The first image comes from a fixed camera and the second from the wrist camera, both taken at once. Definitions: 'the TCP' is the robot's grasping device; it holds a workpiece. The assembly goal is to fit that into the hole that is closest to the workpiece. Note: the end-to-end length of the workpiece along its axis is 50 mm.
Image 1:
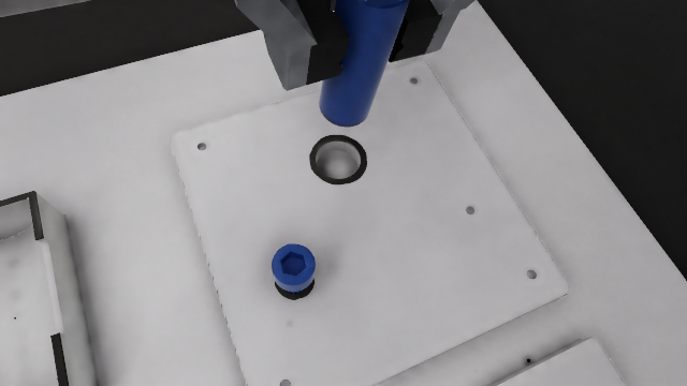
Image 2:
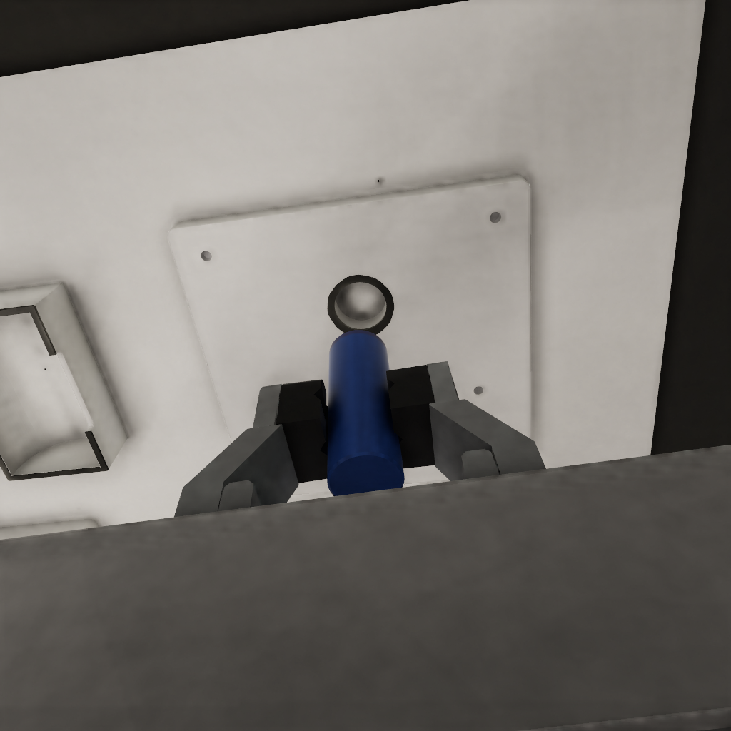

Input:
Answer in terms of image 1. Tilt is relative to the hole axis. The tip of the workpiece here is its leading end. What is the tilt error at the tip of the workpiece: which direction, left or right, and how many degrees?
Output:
Left, 5°
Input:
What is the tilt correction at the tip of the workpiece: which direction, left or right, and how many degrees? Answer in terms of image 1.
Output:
Right, 5°
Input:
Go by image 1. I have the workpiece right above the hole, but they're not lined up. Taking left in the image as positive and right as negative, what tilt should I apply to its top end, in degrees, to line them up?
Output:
5°
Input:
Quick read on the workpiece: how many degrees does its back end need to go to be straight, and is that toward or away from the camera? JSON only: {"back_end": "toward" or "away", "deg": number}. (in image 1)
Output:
{"back_end": "away", "deg": 3}
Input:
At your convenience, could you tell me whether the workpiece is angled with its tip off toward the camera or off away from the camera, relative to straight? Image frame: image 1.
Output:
Away
